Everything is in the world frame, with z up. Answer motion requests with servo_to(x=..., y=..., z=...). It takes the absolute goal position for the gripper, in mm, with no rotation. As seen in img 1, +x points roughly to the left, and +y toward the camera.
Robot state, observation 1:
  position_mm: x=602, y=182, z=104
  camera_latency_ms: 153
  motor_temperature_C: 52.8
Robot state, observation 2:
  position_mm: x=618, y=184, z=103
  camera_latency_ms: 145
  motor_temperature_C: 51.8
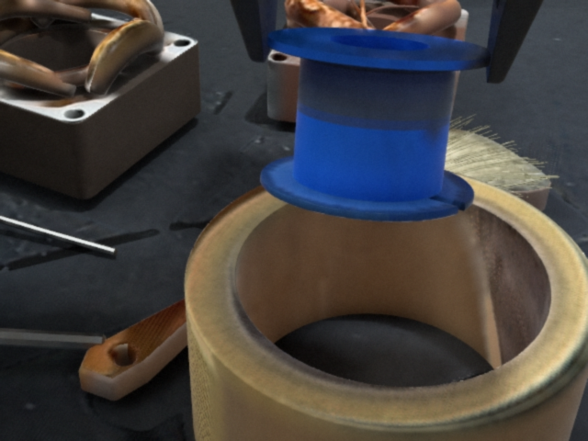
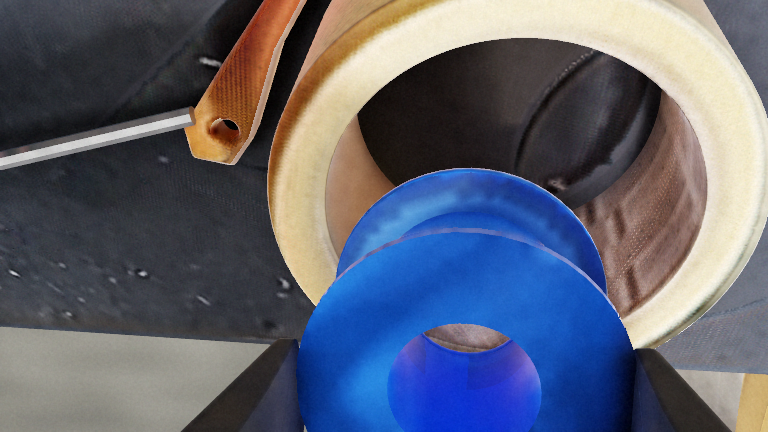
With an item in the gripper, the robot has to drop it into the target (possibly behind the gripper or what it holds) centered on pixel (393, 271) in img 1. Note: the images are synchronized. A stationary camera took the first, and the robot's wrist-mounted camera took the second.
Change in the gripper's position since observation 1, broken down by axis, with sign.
x=16, y=2, z=-1

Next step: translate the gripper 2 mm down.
servo_to(x=618, y=184, z=101)

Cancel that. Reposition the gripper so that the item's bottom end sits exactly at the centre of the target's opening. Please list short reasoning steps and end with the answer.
Now at x=618, y=184, z=103
Move by x=-9, y=0, z=-25
x: 618 - 9 = 609
y: 184 + 0 = 184
z: 103 - 25 = 78
So: servo_to(x=609, y=184, z=78)
